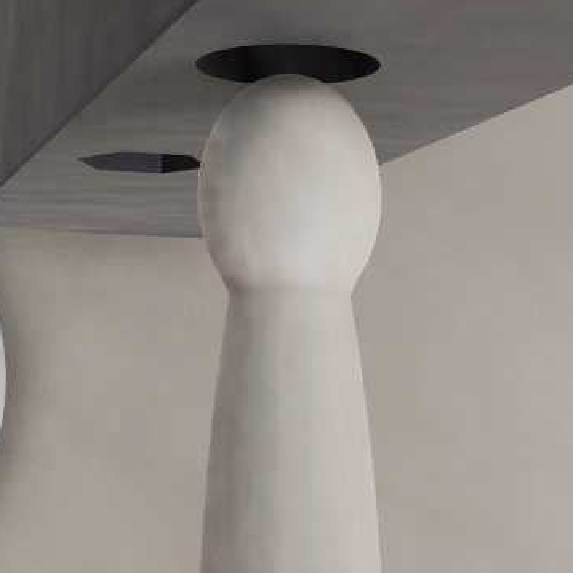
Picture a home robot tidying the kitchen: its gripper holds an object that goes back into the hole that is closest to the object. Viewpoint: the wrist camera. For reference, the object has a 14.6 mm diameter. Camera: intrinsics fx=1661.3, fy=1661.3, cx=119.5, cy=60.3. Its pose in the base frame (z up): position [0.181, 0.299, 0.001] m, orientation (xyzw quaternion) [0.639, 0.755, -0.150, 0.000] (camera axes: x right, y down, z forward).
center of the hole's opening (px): [287, 65]
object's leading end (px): [288, 75]
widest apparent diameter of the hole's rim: 185 px
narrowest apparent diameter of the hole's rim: 41 px
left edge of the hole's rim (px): [195, 65]
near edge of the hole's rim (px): [287, 43]
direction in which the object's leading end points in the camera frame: [0.02, -0.97, 0.23]
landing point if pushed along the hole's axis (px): [288, 57]
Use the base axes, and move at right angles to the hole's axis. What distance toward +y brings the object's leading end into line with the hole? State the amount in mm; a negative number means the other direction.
-0.4
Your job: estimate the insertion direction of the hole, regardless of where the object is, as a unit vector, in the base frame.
[-0.99, -0.16, 0.00]
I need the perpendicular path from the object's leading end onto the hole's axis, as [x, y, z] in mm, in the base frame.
[0.1, -0.4, -3.0]
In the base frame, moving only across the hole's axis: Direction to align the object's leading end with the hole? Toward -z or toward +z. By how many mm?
-z, 3.0 mm
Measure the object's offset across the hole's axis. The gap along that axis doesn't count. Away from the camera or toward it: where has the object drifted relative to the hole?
Toward it
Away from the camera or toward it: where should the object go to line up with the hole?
Away from it
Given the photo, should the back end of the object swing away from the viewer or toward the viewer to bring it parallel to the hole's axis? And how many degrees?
0°
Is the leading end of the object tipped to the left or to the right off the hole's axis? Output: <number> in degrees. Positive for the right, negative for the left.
0
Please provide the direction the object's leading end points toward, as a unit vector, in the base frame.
[-0.99, -0.17, -0.01]
